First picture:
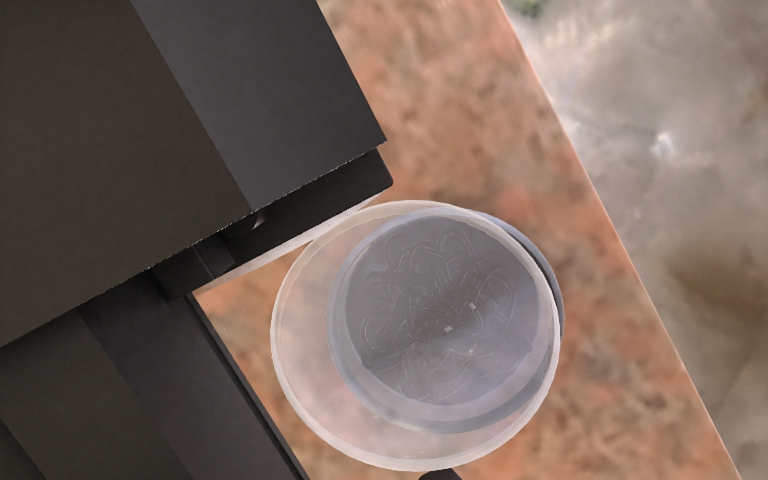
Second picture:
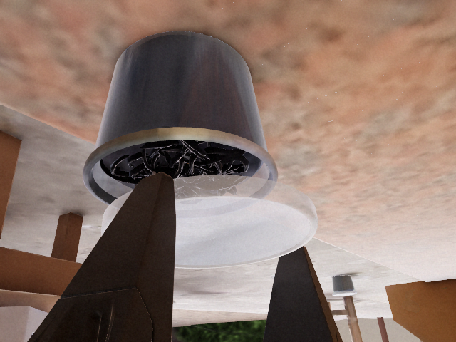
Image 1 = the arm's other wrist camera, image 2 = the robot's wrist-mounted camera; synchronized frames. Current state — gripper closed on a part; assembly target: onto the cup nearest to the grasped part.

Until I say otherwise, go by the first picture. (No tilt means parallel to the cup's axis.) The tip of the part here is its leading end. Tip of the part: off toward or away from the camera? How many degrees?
Toward, 3°
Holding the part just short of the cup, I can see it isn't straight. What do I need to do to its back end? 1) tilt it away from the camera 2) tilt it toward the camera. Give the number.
2
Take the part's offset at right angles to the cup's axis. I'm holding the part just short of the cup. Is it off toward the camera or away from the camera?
It's off toward the camera.
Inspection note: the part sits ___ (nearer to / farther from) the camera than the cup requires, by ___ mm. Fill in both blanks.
Nearer to, 4 mm
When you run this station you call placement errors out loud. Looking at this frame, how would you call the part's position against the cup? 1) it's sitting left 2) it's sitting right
1
